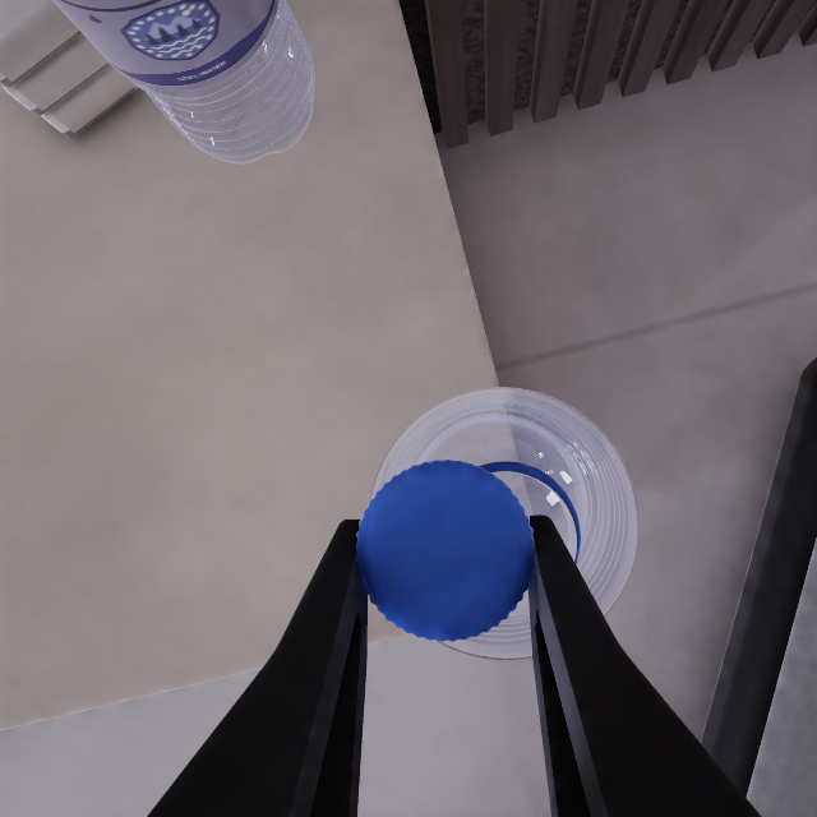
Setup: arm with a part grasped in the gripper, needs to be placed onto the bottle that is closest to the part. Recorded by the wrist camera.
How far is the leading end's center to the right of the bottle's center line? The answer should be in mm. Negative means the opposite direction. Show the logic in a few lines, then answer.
Leading end at [445, 546], bottle at [507, 541]
Gap along the axis ≈ 12.0 mm
Pushed straight on, it lands at [448, 539]
Its miss has a component of 58.4 px to the left
Scale that way ≈ 5.38 px/mm
Offset = 58.4 / 5.38 = 10.9 mm
Answer: -10.9
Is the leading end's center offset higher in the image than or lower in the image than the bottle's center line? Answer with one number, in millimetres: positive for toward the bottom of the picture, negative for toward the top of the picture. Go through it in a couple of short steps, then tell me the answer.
Leading end at [445, 546], bottle at [507, 541]
Gap along the axis ≈ 12.0 mm
Pushed straight on, it lands at [448, 539]
Its miss has a component of 0.9 px toward the top of the picture
Scale that way ≈ 5.41 px/mm
Offset = 0.9 / 5.41 = 0.2 mm
Answer: -0.2
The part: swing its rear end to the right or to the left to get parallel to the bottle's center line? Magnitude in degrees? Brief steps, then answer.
Leading end at [445, 546]
10 mm back along its center line: [444, 549]
If it were straight, that would be at [443, 552]
The difference has a component of 1.9 px to the right
At about 6.23 px/mm, that's 1.9 / 6.23 = 0.3 mm
Its rear end leans asin(0.3 / 10) = 2° that way, so its leading end points to the left
Answer: 2° left
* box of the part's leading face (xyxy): [361, 461, 531, 633]
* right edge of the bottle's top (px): [577, 541]
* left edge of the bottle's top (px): [437, 540]
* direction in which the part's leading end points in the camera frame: [0.06, 0.12, 0.99]
